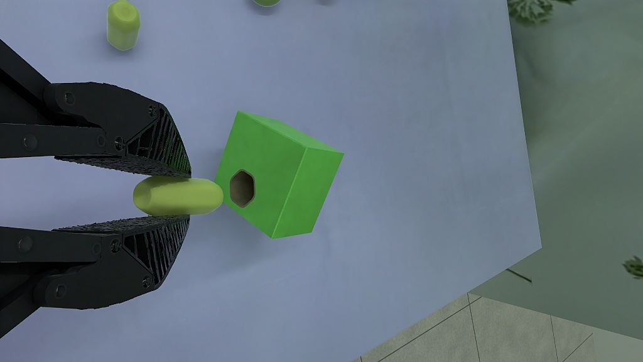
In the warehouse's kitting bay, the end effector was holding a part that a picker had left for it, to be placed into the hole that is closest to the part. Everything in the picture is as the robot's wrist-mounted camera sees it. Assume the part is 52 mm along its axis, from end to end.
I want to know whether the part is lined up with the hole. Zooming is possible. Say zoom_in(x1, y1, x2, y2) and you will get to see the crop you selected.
zoom_in(130, 100, 330, 300)
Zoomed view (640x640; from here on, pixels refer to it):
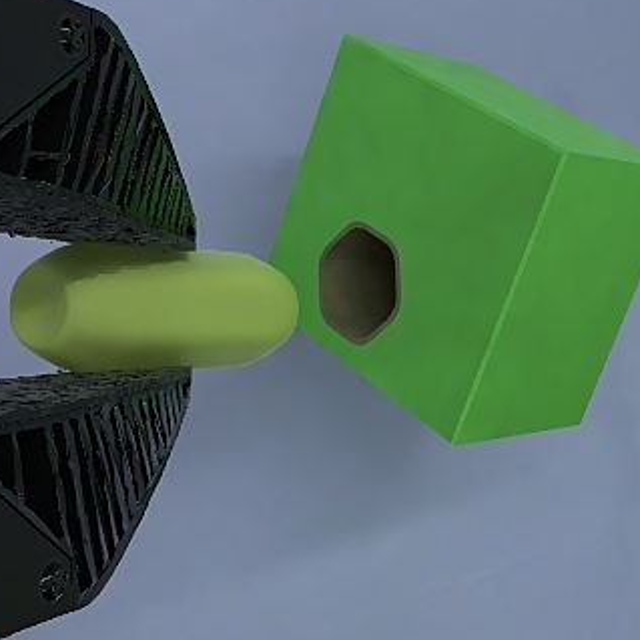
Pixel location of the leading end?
(271, 309)
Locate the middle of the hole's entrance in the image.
(358, 283)
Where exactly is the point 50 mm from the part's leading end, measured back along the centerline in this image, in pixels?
(51, 306)
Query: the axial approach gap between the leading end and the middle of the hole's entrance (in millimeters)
25.3 mm
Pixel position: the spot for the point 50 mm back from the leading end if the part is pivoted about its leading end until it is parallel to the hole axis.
(13, 314)
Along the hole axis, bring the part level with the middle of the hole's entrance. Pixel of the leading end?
(368, 308)
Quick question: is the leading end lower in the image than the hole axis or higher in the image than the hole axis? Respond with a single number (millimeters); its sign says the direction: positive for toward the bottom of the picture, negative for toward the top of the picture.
5.2
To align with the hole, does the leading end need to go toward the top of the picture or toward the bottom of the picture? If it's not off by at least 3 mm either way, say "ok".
Up
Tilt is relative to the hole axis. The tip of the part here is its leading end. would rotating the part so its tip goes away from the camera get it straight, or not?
no
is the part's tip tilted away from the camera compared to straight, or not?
yes
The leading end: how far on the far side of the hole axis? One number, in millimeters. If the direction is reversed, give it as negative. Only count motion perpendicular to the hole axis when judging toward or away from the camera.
-3.0
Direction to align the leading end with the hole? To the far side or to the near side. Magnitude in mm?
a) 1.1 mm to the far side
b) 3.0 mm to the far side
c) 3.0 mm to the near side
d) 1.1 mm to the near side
b
